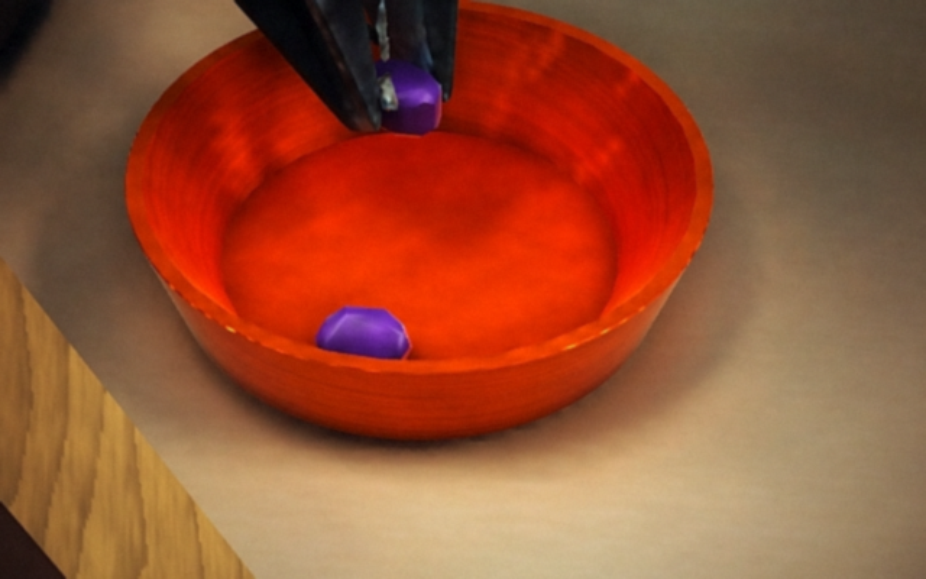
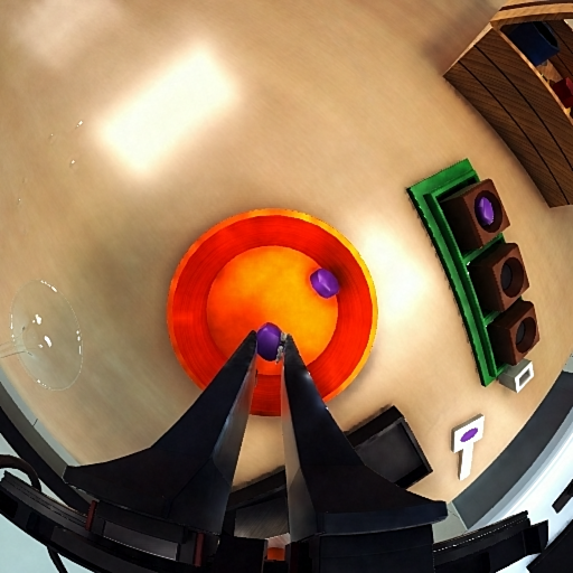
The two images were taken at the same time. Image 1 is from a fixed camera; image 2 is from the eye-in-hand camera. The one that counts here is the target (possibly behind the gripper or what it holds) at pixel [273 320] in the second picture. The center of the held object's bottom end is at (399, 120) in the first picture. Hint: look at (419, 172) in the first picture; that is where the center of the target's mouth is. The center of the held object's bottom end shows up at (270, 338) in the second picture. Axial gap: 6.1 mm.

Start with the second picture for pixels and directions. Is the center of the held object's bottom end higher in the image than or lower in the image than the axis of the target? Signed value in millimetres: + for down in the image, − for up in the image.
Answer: 7

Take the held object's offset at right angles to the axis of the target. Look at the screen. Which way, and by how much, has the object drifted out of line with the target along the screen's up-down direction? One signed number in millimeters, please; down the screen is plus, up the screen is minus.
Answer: +7 mm

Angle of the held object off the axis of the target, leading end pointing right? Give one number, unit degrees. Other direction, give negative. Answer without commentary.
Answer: 4

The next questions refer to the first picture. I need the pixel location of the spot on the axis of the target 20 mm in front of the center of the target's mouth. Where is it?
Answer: (419, 75)

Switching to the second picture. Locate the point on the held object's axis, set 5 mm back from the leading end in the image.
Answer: (269, 342)

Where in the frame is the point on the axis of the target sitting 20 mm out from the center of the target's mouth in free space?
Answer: (274, 330)

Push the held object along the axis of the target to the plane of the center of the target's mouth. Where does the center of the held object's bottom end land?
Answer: (270, 334)

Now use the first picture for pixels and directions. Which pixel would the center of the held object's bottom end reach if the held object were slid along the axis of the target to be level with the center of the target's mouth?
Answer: (399, 150)
